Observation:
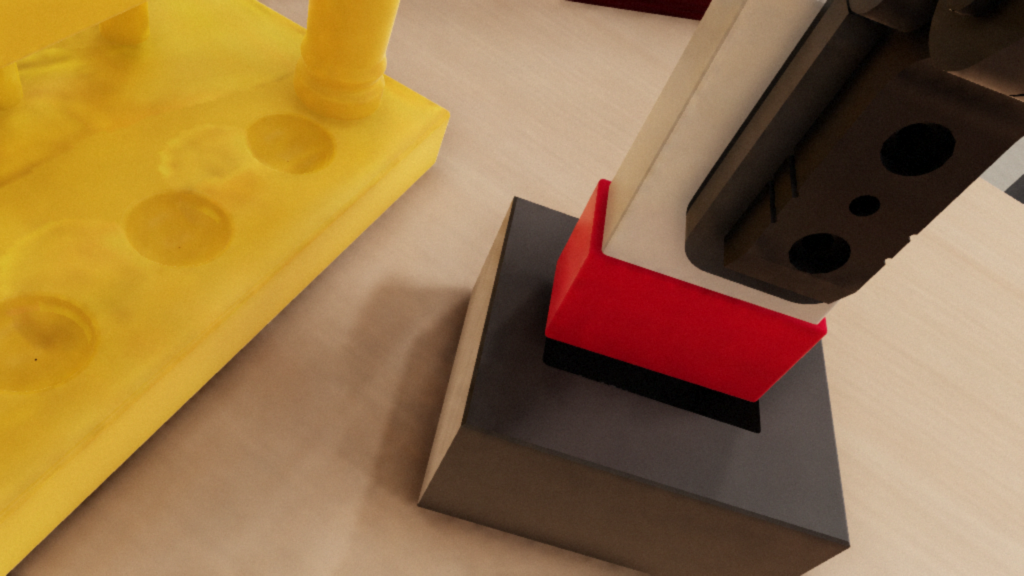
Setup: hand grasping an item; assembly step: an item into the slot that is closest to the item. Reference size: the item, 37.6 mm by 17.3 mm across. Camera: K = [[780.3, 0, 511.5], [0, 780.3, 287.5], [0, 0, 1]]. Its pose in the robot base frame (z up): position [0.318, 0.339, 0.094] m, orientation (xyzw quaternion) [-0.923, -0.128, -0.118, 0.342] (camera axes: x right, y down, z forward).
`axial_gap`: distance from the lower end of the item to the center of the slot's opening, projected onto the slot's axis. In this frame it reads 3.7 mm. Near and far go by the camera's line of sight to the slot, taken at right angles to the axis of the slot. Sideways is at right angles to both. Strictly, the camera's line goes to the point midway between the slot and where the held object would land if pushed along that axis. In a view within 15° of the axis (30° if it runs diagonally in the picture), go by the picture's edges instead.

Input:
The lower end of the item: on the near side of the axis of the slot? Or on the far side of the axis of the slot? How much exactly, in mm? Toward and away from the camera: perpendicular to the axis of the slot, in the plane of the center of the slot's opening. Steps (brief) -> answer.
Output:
Leading end at (653, 331), slot at (655, 353)
Gap along the axis ≈ 3.7 mm
Pushed straight in, it lands at (643, 343)
Its miss has a component of 0.9 px to the far side
Scale that way ≈ 4.12 px/mm
Offset = 0.9 / 4.12 = 0.2 mm
So: 0.2 mm to the far side
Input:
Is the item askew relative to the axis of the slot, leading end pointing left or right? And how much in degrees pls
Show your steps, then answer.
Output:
Leading end at (653, 331)
10 mm back along its center line: (678, 296)
If it were straight, that would be at (680, 296)
The difference has a component of 1.1 px left
At about 6.27 px/mm, that's 1.1 / 6.27 = 0.2 mm
Its top leans asin(0.2 / 10) = 1° that way, so its leading end points right
So: 1 deg right
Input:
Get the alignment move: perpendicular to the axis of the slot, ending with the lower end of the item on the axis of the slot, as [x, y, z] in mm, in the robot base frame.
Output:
[2.3, -1.4, 0.0]
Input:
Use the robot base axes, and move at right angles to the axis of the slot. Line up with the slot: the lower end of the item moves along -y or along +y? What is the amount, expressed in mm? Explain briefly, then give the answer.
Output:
Move right ≈ 2.7 mm, along [0.89, -0.45, 0.00]
Move to the far side ≈ -0.2 mm, along [0.45, 0.89, 0.00]
y: 2.7 × -0.45 + -0.2 × 0.89 = -1.4 mm
So: 1.4 mm -y
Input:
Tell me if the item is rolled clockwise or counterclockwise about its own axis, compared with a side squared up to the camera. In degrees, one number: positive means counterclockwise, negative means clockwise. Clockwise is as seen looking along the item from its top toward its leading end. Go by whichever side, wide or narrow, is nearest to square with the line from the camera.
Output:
25
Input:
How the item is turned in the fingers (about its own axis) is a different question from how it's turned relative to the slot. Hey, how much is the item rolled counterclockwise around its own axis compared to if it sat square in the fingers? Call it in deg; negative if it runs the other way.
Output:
1
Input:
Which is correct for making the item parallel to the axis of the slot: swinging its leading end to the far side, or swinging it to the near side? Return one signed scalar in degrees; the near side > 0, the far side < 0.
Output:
1
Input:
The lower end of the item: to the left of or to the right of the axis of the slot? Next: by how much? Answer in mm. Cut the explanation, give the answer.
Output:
2.7 mm left
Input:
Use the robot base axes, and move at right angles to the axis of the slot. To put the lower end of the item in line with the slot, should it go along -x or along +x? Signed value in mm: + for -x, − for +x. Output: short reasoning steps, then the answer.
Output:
Move right ≈ 2.7 mm, along [0.89, -0.45, 0.00]
Move to the far side ≈ -0.2 mm, along [0.45, 0.89, 0.00]
x: 2.7 × 0.89 + -0.2 × 0.45 = 2.3 mm
So: -2.3
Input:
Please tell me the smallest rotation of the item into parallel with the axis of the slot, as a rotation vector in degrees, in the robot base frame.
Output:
[0, 1, 0]
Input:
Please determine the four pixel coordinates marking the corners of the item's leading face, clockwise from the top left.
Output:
(556, 261), (751, 325), (755, 404), (543, 337)
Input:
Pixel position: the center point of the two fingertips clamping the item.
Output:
(775, 177)
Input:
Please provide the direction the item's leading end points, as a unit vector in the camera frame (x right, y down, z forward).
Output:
[-0.28, 0.60, 0.75]
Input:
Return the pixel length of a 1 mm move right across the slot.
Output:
5.9
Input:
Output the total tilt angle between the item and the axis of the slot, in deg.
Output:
1
